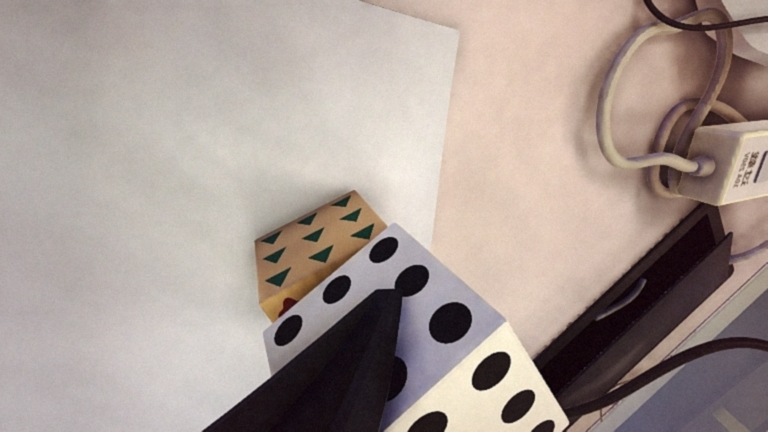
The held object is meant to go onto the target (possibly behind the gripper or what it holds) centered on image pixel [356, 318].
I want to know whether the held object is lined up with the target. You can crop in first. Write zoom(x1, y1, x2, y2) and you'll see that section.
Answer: zoom(130, 62, 500, 432)
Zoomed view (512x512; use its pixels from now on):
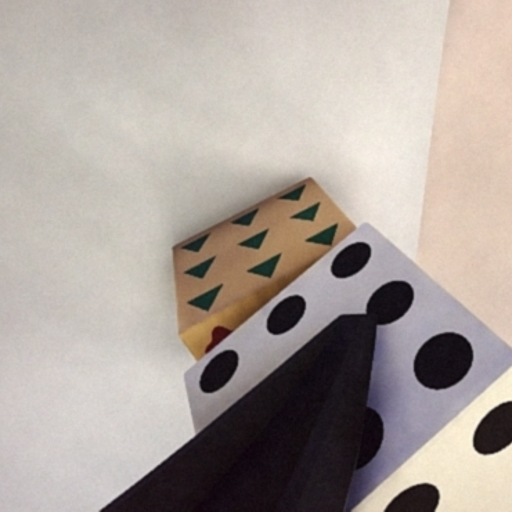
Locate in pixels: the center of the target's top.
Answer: (313, 355)
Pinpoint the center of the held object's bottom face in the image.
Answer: (336, 357)
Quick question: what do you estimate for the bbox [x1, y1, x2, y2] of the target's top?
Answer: [176, 234, 423, 462]
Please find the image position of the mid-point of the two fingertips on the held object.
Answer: (409, 399)
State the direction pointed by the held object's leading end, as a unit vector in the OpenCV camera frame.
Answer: [-0.40, -0.36, 0.84]
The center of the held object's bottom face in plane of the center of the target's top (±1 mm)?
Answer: no
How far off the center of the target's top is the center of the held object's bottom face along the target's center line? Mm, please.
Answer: 14 mm
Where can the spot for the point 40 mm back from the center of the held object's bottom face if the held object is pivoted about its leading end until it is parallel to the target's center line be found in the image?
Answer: (396, 475)
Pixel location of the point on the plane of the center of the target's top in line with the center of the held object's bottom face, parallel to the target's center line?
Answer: (321, 329)
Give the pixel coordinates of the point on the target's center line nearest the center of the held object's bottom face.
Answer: (327, 385)
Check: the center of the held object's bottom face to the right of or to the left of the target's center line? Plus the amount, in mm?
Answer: right, 5 mm
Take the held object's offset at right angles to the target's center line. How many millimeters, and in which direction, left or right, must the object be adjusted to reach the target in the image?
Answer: 5 mm, left
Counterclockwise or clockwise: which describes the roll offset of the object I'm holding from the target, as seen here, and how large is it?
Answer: Counterclockwise, 12°.
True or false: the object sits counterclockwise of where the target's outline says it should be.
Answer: True.
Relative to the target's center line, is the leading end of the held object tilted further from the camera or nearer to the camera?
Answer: nearer
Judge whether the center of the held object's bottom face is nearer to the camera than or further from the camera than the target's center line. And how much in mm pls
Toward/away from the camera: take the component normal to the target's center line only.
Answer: nearer, 7 mm
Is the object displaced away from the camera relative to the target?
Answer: No
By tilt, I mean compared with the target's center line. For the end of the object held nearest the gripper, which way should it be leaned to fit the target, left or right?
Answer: left
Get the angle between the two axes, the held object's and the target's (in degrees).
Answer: 4 degrees
